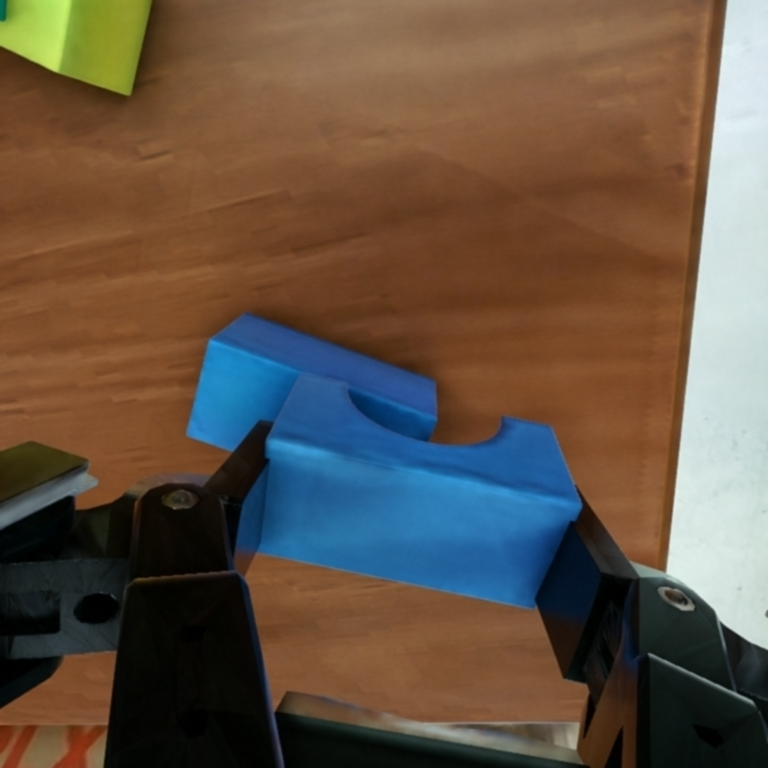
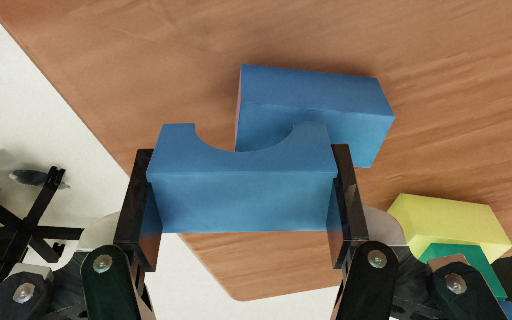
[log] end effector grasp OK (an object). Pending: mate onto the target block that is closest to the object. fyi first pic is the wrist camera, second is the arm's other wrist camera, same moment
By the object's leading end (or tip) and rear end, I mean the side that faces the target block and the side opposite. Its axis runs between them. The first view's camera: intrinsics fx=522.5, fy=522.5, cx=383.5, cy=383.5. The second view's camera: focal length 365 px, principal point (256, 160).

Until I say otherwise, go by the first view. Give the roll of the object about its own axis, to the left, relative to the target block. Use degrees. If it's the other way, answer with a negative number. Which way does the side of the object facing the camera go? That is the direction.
8
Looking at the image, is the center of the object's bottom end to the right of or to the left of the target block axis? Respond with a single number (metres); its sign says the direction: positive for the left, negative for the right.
-0.0268
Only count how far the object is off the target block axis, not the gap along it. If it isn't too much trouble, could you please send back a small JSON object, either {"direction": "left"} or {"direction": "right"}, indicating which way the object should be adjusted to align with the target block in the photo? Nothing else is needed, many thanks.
{"direction": "left"}
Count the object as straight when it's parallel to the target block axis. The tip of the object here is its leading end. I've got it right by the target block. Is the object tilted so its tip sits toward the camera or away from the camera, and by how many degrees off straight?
Tip toward the camera, 5°
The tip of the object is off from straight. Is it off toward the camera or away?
toward
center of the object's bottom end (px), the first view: (413, 448)
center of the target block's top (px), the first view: (308, 428)
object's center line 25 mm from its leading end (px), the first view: (409, 516)
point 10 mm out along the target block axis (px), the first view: (299, 447)
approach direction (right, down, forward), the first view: [0.08, -0.36, 0.93]
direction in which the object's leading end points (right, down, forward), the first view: [0.08, -0.44, 0.89]
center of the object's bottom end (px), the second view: (244, 151)
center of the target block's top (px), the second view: (311, 138)
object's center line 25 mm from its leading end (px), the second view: (243, 196)
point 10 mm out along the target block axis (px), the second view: (314, 155)
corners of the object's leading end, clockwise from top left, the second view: (162, 122), (324, 119), (316, 177), (174, 180)
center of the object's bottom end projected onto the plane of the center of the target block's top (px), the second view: (244, 145)
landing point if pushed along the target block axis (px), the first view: (414, 440)
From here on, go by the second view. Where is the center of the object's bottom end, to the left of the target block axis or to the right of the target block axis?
left
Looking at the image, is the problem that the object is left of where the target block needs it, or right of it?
It's left of it.
